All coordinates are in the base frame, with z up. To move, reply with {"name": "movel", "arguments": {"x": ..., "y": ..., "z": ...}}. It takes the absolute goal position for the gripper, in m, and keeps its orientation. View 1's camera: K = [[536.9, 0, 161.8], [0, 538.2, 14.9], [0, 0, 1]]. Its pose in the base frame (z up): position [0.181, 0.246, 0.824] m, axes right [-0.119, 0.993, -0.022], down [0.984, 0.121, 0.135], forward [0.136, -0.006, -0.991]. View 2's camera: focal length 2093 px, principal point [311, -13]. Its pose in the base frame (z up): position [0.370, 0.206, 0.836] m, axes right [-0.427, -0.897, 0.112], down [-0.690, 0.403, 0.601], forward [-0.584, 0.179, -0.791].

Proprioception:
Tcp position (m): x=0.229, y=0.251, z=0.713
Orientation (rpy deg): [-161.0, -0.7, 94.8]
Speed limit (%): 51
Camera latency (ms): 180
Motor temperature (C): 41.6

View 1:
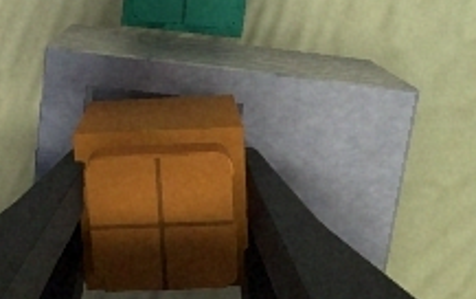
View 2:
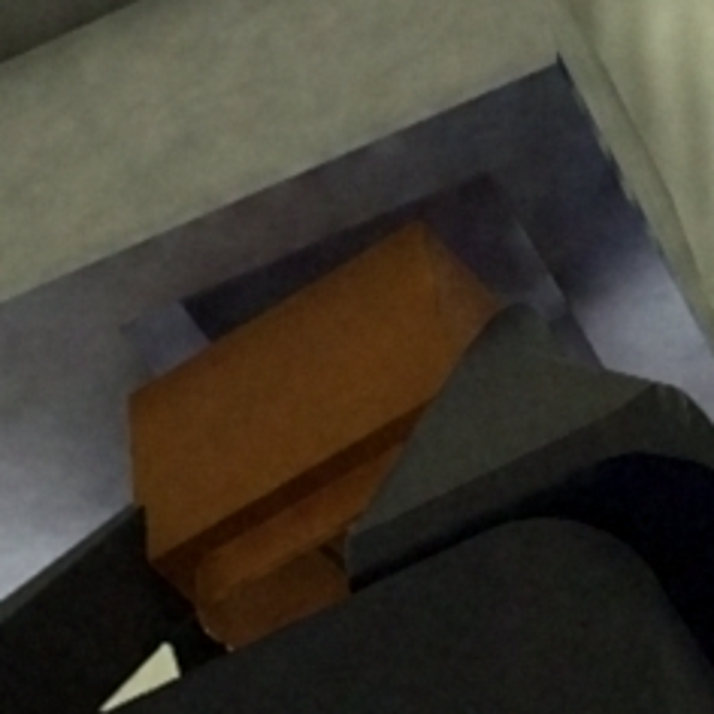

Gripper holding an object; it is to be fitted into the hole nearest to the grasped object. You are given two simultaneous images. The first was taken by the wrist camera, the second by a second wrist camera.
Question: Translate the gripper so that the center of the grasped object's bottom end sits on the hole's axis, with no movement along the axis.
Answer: {"name": "movel", "arguments": {"x": 0.231, "y": 0.249, "z": 0.713}}
